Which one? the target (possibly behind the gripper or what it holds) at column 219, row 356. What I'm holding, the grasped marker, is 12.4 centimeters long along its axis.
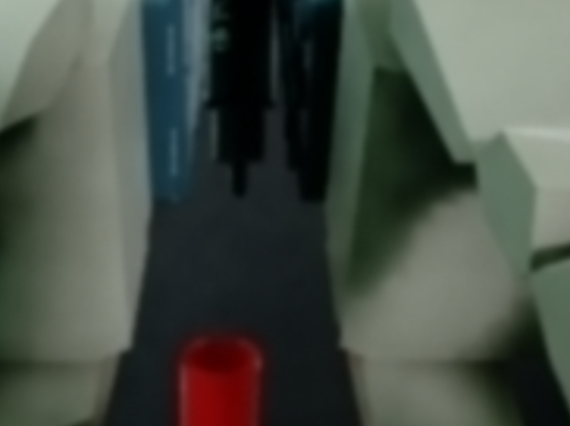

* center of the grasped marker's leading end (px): (238, 197)
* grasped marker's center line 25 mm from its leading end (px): (241, 8)
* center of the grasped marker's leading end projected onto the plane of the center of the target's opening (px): (236, 357)
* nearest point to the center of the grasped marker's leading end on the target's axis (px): (221, 196)
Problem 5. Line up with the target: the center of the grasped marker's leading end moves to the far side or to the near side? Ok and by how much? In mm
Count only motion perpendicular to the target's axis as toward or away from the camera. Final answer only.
far side, 0.4 mm
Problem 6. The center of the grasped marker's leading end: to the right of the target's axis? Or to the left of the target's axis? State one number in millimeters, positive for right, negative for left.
2.0
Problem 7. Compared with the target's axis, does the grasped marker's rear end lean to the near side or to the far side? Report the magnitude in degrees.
far side, 21 degrees
